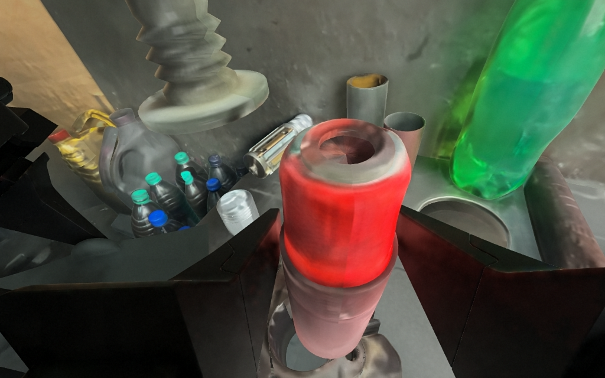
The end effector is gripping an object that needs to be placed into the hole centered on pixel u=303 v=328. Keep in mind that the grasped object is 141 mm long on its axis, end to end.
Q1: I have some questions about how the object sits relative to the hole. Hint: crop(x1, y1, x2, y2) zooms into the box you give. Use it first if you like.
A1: crop(130, 38, 470, 378)
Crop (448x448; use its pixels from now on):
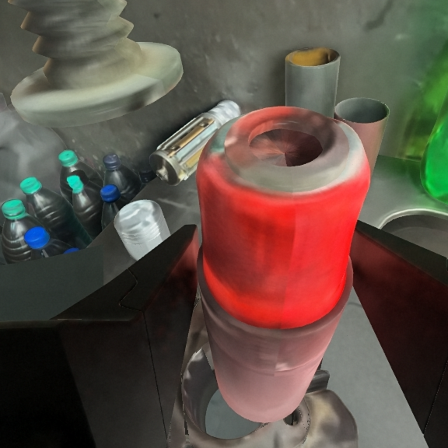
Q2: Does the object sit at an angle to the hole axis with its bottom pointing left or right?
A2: left
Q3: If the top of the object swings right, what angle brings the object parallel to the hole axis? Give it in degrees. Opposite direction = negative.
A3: -5
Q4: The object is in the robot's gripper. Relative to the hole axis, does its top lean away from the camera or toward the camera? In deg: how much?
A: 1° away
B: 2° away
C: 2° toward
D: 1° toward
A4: C
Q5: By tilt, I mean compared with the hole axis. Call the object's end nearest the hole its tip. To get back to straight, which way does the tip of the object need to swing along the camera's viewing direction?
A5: Toward the camera
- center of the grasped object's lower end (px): (261, 369)
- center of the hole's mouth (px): (228, 382)
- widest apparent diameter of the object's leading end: 99 px
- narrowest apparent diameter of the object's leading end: 90 px
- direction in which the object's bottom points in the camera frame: [0.03, 0.71, 0.71]
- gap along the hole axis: 0.004 m
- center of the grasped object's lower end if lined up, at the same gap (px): (227, 379)
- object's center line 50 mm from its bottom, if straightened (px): (255, 324)
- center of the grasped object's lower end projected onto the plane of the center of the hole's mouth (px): (261, 372)
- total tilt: 5°
